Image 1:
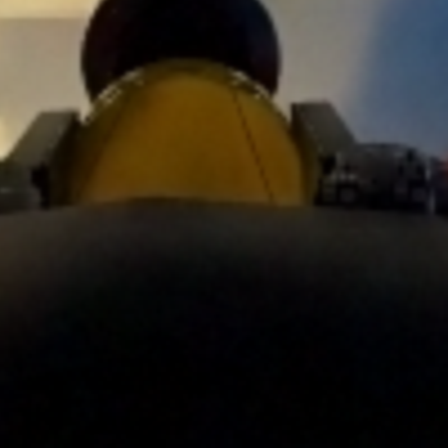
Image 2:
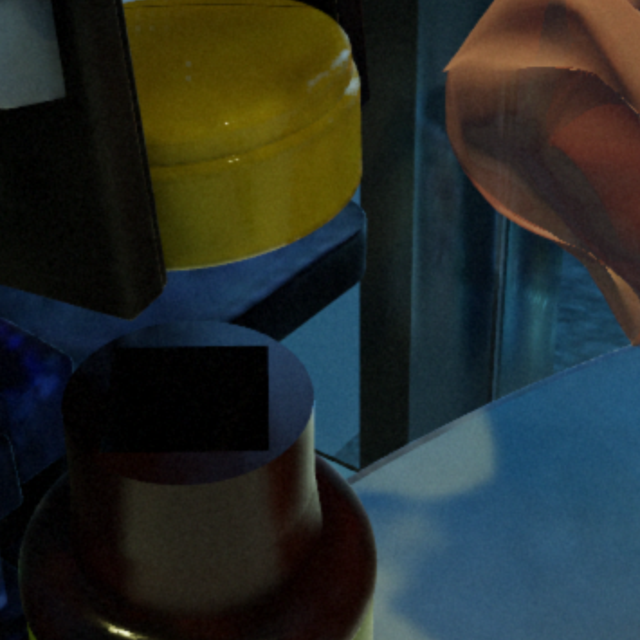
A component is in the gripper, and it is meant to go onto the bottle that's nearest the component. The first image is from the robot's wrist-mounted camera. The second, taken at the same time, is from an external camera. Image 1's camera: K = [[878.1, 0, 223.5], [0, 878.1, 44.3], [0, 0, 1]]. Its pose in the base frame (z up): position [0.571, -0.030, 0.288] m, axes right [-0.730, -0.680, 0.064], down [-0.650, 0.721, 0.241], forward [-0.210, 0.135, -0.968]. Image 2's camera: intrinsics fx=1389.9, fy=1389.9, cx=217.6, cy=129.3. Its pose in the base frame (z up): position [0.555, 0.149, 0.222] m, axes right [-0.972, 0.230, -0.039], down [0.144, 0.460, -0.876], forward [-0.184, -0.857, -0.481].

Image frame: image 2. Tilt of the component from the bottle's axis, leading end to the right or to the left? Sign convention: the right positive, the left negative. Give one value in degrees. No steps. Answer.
+4
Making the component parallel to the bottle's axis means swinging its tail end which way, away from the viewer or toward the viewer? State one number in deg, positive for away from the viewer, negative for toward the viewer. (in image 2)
-3
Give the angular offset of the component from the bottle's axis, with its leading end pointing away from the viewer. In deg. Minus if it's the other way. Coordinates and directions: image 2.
-3
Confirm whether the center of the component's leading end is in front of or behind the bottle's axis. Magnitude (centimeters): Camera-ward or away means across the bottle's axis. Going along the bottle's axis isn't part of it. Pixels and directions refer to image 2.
In front, 0.21 cm
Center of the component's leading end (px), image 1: (184, 166)
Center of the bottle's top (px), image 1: (183, 96)
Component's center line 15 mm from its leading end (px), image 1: (186, 193)
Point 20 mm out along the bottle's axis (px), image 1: (185, 126)
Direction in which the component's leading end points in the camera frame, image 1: [-0.06, -0.16, 0.99]
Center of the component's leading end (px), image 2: (190, 178)
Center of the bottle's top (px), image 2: (188, 396)
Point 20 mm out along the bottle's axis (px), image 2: (180, 269)
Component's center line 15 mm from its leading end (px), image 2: (174, 61)
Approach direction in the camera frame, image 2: [0.04, 0.88, 0.48]
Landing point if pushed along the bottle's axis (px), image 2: (203, 406)
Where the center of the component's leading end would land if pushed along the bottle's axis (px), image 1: (181, 108)
